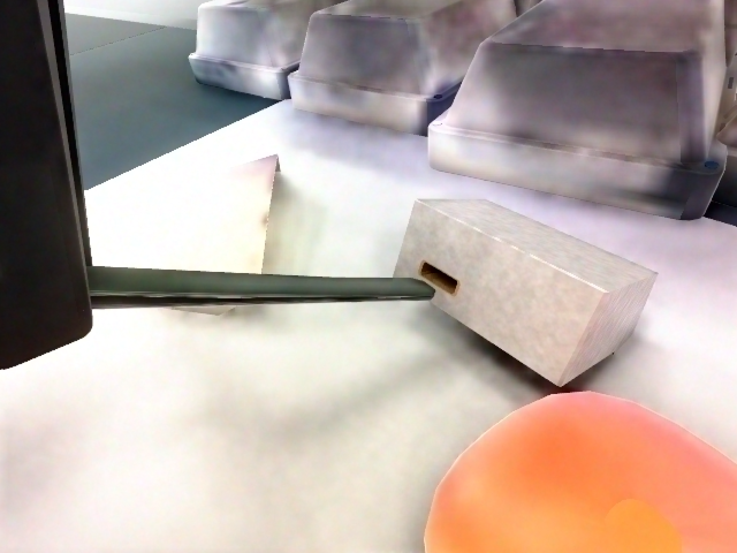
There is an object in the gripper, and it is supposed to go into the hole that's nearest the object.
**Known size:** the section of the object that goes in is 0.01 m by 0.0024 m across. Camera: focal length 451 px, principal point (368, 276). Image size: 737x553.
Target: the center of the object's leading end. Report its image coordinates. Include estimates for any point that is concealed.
(428, 288)

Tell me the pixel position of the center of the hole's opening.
(438, 277)

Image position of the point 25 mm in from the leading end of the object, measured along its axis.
(341, 287)

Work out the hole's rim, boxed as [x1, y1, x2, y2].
[419, 261, 458, 295]

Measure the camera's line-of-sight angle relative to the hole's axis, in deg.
38 degrees

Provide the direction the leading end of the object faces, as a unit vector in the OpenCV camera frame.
[0.86, 0.02, 0.51]

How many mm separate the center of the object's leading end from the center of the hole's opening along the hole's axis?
3.0 mm

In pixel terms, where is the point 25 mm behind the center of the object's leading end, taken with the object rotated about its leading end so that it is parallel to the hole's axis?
(356, 304)

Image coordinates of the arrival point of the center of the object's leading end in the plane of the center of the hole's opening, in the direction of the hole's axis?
(435, 287)

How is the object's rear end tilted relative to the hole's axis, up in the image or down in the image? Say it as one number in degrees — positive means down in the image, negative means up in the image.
-10

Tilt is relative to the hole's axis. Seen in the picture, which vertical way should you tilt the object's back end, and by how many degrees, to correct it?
Down, 10°

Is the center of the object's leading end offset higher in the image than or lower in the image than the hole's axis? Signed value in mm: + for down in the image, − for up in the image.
2.3

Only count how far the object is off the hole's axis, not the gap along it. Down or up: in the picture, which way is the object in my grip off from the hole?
down

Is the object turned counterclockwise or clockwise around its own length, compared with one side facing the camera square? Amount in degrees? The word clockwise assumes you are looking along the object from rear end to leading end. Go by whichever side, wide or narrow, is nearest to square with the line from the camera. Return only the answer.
Clockwise, 25 degrees

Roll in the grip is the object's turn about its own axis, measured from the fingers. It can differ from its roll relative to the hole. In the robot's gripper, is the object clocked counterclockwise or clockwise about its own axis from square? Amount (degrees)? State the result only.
Counterclockwise, 2 degrees

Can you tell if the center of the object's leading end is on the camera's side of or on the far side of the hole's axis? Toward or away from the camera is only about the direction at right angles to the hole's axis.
Far side

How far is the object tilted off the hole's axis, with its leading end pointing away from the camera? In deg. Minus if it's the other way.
-12

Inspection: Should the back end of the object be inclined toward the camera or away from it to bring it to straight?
The back end should be inclined 12° toward the camera.

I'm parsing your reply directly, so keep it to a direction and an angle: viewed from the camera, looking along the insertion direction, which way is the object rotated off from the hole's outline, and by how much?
counterclockwise 4°

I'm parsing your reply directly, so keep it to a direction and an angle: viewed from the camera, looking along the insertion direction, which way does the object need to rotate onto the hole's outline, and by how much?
clockwise 4°
